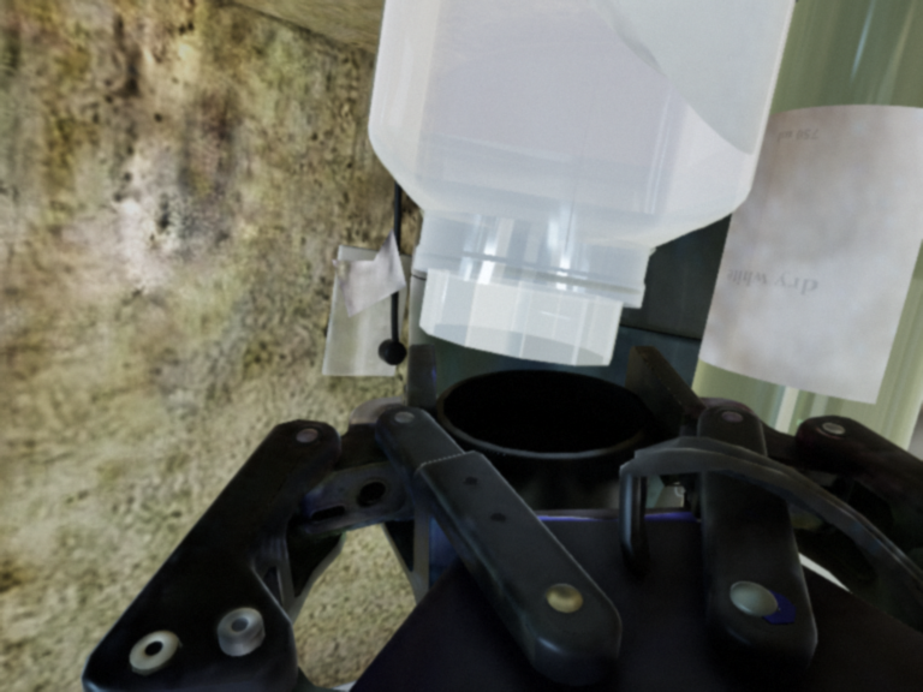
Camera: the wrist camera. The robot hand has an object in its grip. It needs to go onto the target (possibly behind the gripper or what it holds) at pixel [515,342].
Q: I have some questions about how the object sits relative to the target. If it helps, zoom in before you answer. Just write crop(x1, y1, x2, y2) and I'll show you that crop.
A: crop(260, 142, 810, 692)
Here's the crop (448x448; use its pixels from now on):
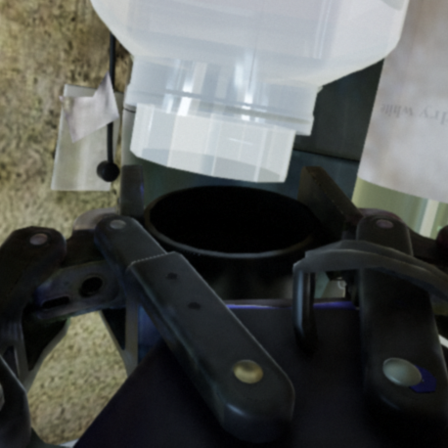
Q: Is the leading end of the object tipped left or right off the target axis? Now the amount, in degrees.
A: 8.0 deg left
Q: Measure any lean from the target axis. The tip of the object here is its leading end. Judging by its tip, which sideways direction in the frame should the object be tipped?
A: Right
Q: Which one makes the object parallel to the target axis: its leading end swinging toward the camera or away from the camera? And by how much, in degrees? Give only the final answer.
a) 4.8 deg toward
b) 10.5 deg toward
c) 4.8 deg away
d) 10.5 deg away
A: d
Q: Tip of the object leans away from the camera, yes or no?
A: No
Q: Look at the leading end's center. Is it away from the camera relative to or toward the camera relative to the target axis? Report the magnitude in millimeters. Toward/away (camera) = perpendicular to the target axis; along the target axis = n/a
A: Hard to tell from this view: probably between 6 mm toward and 4 mm away. A closer look or another angle would help.
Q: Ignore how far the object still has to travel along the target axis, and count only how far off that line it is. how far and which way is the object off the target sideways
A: 10 mm right
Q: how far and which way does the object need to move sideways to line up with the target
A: 10 mm left
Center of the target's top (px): (208, 163)
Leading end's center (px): (230, 215)
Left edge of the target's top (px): (131, 148)
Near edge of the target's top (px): (202, 174)
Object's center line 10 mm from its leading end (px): (228, 244)
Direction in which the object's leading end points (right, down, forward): [0.00, -0.95, -0.31]
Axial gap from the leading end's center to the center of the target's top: 15 mm
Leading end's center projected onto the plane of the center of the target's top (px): (239, 169)
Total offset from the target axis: 10 mm
